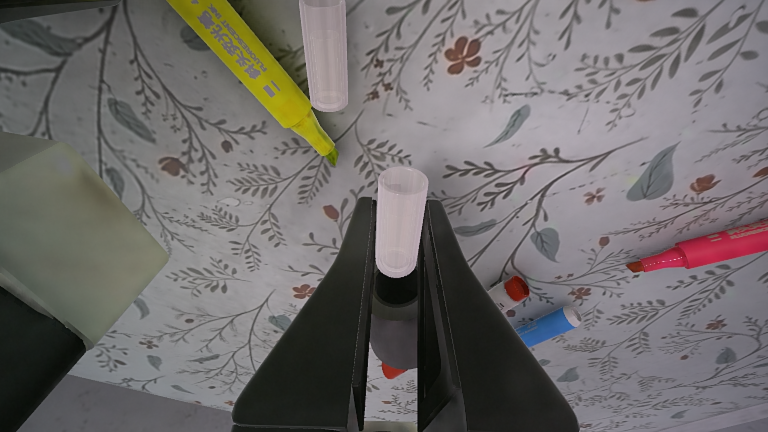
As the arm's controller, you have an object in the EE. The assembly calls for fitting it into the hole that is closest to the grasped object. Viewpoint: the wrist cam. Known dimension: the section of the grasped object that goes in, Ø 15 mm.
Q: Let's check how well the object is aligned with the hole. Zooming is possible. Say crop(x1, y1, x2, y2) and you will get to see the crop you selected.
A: crop(310, 110, 510, 310)
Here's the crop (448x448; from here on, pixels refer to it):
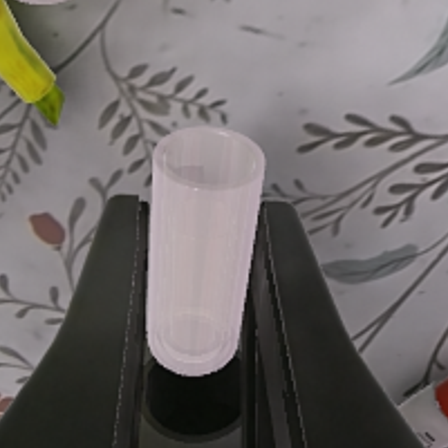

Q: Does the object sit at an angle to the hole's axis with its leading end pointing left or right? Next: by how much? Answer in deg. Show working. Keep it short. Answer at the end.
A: Leading end at (192, 341)
30 mm back along its center line: (205, 194)
If it were straight, that would be at (172, 205)
The difference has a component of 34.4 px right
At about 7.21 px/mm, that's 34.4 / 7.21 = 4.8 mm
Its tail end leans asin(4.8 / 30) = 9° that way, so its leading end points left
Answer: Left, 9 deg

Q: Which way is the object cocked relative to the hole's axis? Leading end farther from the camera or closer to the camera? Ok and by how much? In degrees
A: Closer, 4 deg
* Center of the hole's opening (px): (197, 388)
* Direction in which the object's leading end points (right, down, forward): [-0.04, 0.76, 0.65]
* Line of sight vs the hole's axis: 36 deg
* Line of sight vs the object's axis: 43 deg
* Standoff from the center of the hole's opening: 12.5 mm
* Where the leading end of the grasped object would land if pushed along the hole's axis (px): (198, 387)
